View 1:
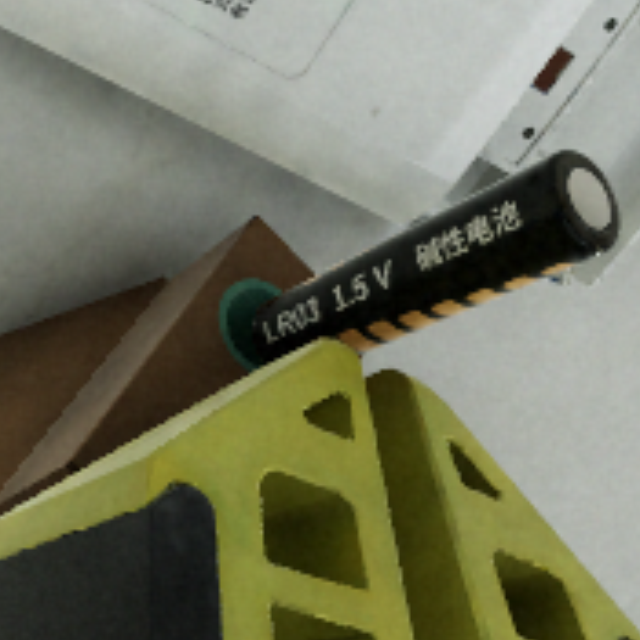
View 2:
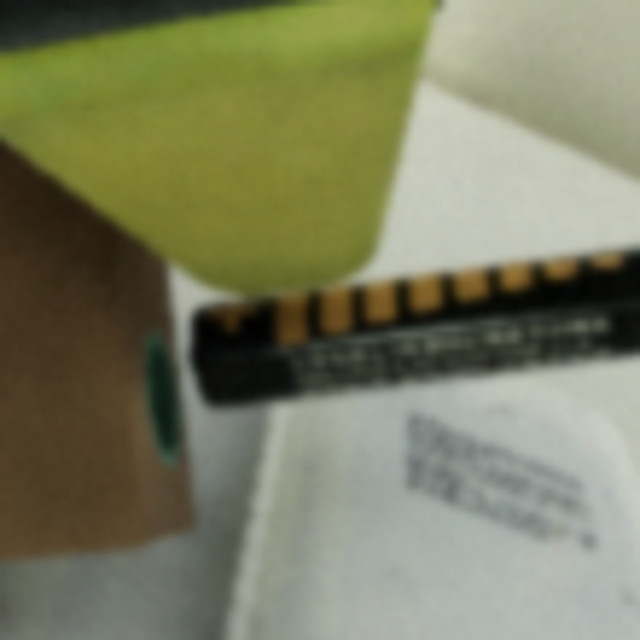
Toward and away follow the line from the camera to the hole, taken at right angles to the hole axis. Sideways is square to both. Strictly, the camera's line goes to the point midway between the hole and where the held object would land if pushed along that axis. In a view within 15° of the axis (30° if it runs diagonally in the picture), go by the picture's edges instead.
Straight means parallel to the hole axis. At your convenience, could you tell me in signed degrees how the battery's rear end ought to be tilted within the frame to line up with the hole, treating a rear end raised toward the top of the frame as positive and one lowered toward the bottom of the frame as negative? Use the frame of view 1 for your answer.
+4°
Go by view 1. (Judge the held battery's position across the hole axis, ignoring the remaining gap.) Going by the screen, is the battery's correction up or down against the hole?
The correction is up on the screen.
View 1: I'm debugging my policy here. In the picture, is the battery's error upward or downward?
Downward
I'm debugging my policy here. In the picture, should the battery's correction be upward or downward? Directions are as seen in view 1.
Upward
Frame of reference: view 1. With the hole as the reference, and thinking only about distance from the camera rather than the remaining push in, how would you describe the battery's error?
Closer to the camera than the target
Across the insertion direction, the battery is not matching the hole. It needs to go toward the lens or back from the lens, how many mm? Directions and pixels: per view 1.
Back from the lens, 2.6 mm.
